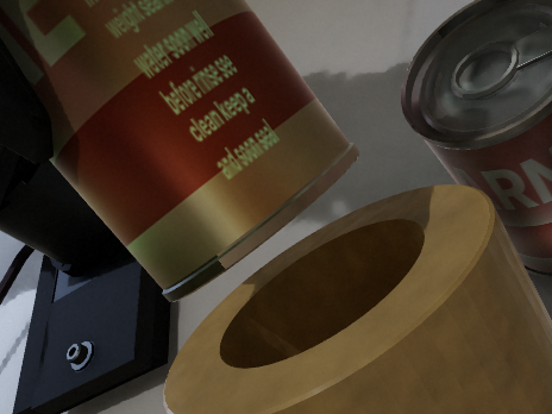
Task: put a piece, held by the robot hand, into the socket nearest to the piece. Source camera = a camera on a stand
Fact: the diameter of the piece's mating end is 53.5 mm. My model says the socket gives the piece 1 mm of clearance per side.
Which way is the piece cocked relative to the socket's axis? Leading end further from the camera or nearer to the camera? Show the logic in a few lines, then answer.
If it were straight, the piece would be seen about 77° from end-on
It's seen about 85° from end-on
Its tail end leans 85 - 77 = 8° further from the camera, so its leading end points nearer to the camera
Answer: nearer

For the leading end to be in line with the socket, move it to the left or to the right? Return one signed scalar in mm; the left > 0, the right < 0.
-2.4

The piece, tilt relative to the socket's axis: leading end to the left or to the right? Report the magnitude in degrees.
5 degrees right
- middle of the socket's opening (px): [318, 287]
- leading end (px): [264, 225]
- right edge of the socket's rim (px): [416, 222]
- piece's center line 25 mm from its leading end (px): [191, 134]
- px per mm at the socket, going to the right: 4.3
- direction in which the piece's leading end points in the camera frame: [0.60, 0.76, 0.24]
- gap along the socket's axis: 19.4 mm
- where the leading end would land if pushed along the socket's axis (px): [310, 293]
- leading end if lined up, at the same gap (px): [274, 219]
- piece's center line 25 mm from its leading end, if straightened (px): [199, 128]
